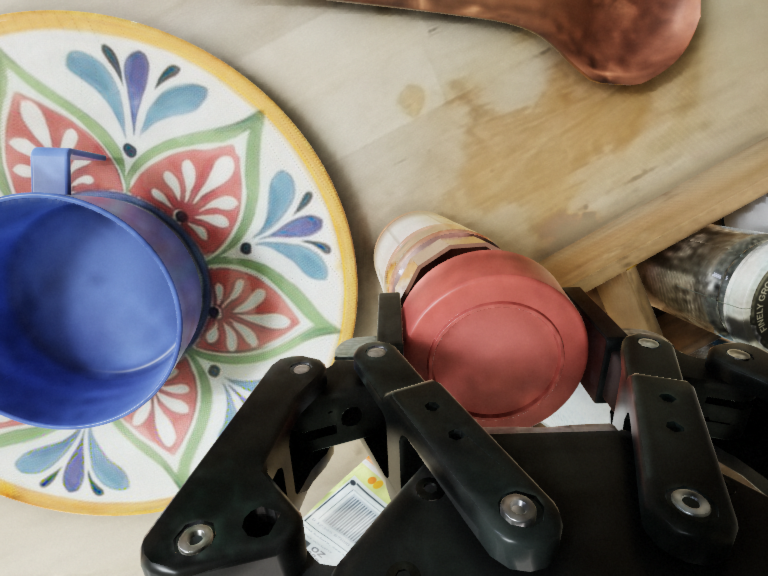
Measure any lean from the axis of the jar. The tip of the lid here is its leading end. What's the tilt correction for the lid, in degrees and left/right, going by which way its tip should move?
5.7° left
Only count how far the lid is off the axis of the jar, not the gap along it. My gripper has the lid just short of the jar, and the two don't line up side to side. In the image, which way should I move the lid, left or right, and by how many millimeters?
Left, 1 mm
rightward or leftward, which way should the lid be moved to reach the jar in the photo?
leftward
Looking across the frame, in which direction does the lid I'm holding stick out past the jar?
To the right.
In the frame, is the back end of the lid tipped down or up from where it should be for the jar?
down
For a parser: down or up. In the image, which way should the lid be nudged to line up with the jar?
up
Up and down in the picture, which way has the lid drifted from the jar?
Down
